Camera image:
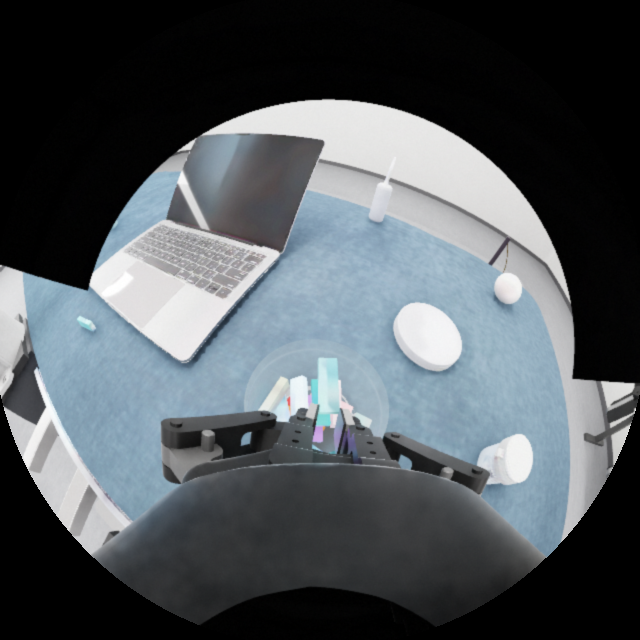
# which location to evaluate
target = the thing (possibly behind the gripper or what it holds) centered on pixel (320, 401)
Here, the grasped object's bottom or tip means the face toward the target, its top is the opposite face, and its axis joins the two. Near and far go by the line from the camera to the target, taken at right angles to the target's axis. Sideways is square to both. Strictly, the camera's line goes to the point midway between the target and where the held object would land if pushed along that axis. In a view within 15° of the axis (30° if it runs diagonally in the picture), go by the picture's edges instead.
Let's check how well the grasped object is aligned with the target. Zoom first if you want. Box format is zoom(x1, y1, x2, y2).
zoom(260, 340, 370, 450)
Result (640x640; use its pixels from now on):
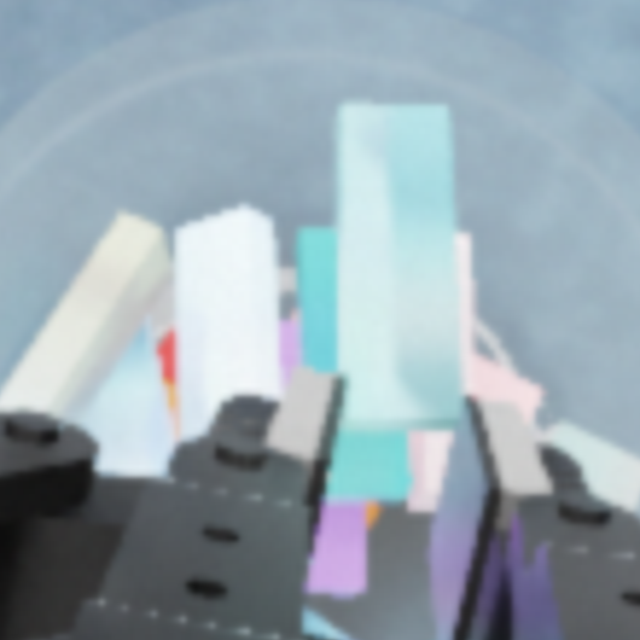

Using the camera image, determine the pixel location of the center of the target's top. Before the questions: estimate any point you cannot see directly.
(354, 356)

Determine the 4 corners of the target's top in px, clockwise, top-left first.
(298, 227), (393, 227), (414, 492), (310, 495)

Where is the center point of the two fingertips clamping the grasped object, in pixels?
(389, 479)

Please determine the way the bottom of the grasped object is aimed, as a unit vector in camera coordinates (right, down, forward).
[-0.10, 0.55, 0.83]

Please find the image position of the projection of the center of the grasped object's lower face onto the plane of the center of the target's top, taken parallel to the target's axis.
(360, 343)

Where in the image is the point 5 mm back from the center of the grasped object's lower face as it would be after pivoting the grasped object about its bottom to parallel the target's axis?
(399, 258)

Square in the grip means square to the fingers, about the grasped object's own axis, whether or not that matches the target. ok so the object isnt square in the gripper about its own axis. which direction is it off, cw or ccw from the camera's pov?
ccw

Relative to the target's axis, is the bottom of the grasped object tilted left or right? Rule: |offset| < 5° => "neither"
neither

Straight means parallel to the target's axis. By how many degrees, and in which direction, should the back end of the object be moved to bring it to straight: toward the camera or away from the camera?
6°, away from the camera

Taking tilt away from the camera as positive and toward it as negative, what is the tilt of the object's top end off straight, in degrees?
-6°

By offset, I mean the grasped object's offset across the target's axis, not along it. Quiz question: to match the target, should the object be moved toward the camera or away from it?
Toward it
